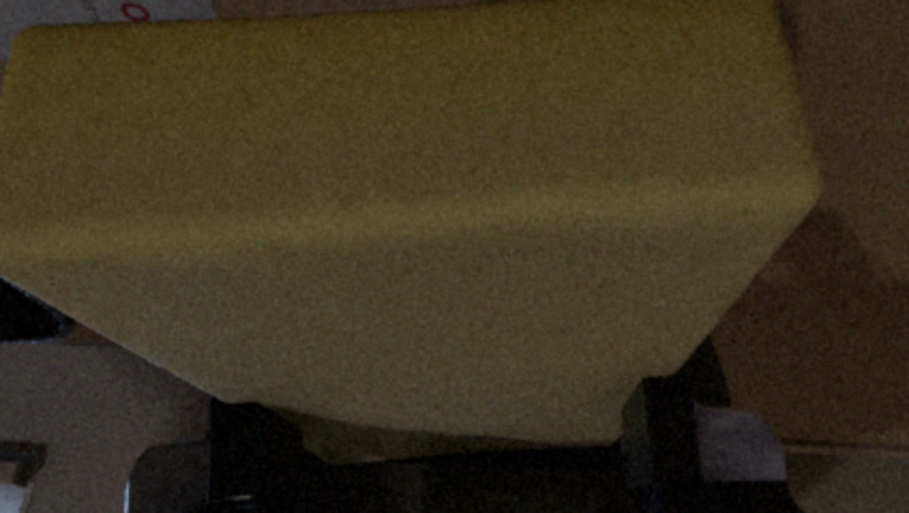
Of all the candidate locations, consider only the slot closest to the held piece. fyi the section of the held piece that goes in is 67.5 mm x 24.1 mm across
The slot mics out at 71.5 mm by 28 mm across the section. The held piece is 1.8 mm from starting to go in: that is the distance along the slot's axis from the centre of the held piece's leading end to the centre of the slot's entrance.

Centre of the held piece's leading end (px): (468, 407)
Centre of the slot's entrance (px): (481, 407)
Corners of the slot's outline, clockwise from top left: (342, 349), (626, 357), (632, 470), (325, 460)
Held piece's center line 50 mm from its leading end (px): (448, 341)
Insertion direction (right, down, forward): [0.01, 0.44, 0.90]
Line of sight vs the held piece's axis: 13 deg
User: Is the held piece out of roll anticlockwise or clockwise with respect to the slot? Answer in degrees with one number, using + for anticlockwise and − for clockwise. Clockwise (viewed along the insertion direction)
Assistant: 6
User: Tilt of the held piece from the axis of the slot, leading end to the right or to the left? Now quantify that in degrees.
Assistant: Right, 1 deg
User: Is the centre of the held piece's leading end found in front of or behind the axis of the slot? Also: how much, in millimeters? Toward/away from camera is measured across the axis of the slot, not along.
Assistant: In front, 0.1 mm
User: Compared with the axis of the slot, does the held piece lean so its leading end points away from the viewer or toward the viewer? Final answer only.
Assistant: Away
